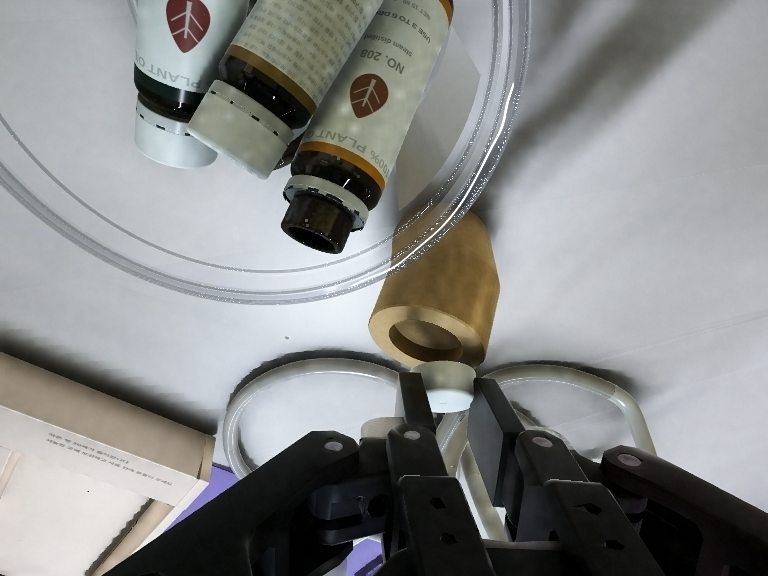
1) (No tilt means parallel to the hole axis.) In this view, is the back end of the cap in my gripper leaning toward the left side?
No
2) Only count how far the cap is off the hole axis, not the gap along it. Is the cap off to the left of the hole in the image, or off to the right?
It's off to the right.
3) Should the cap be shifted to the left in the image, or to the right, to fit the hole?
It should be shifted to the left.
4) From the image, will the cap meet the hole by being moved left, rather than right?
Yes
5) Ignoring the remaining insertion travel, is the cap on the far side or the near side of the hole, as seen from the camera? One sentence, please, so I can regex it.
It is on the far side.
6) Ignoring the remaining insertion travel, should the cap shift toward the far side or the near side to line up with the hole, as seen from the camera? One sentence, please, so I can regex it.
It should shift toward the near side.
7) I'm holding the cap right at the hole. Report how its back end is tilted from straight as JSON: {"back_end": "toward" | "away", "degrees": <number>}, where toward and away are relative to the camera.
{"back_end": "away", "degrees": 4}
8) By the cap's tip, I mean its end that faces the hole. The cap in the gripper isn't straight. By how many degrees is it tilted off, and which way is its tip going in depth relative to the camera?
4°, tip toward the camera
